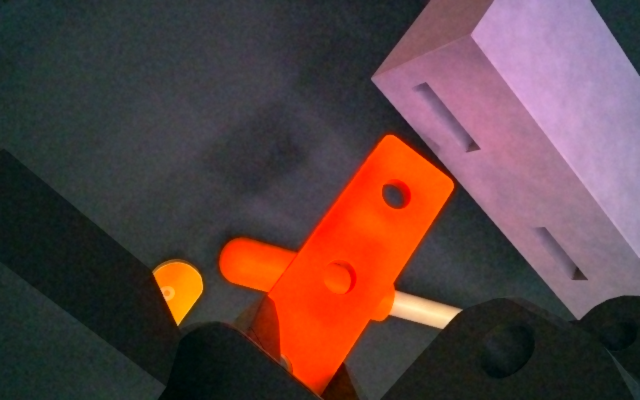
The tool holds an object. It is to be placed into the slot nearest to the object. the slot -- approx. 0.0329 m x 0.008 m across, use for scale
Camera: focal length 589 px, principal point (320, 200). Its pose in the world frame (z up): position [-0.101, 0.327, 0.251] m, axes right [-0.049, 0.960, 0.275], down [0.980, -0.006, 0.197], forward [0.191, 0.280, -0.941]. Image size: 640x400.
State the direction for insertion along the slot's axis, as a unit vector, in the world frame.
[-0.67, 0.63, -0.39]
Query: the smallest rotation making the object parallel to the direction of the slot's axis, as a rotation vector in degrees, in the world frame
[-1, -1, 0]
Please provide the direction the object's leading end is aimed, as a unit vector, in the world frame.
[-0.67, 0.65, -0.36]
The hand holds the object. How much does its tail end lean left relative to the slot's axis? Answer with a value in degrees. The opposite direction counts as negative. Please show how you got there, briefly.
Leading end at (420, 160)
50 mm back along its center line: (345, 267)
If it were straight, that would be at (349, 268)
The difference has a component of 3.3 px left
At about 3.07 px/mm, that's 3.3 / 3.07 = 1.1 mm
Its tail end leans asin(1.1 / 50) = 1° that way, so its leading end points right
Answer: +1
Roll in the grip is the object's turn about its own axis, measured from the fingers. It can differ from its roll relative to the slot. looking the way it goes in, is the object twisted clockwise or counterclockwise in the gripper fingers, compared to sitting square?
counterclockwise
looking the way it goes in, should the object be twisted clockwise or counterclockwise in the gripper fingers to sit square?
clockwise
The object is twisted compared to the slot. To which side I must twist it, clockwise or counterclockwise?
Clockwise
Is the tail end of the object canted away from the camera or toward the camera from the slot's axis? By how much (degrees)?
Away, 1 degree
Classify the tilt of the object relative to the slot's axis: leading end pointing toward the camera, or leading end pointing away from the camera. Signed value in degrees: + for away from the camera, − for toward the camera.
-1
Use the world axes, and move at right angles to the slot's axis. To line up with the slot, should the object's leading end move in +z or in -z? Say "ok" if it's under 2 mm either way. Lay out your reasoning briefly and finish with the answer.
Move right ≈ -0.3 mm, along [0.47, 0.77, 0.43]
Move away from the camera ≈ -10.1 mm, along [0.57, 0.11, -0.81]
z: -0.3 × 0.43 + -10.1 × -0.81 = 8.1 mm
Answer: +z
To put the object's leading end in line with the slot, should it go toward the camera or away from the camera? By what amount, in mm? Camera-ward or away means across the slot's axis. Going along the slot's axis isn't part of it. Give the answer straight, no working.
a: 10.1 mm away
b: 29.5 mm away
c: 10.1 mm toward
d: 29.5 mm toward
c
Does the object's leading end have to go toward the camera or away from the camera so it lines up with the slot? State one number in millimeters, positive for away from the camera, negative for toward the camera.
-10.1
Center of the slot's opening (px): (446, 118)
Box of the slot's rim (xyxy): [410, 81, 481, 152]
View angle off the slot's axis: 52 degrees
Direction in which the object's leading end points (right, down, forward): [0.56, -0.73, 0.39]
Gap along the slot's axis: 13.9 mm
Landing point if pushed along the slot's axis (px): (437, 133)
